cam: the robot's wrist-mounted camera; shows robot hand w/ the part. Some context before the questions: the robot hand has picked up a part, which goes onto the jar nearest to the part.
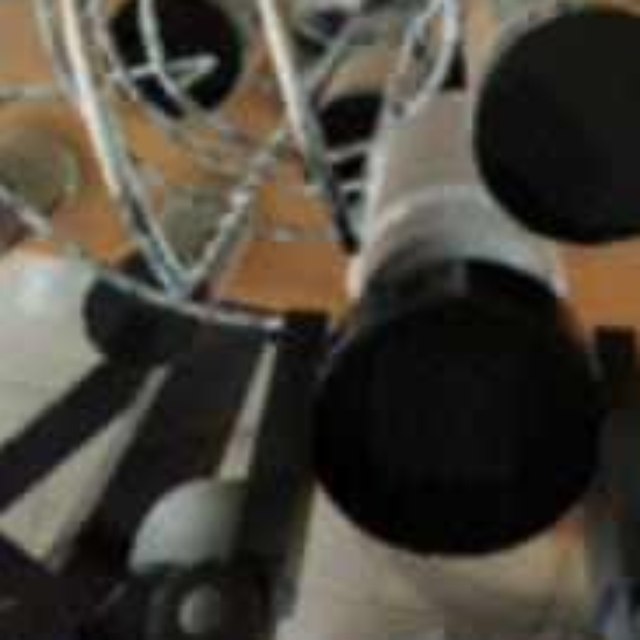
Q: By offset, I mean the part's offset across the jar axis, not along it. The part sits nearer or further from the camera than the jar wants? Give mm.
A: Nearer, 1.8 mm.

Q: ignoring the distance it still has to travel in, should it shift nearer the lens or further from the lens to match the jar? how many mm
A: further from the lens, 1.8 mm
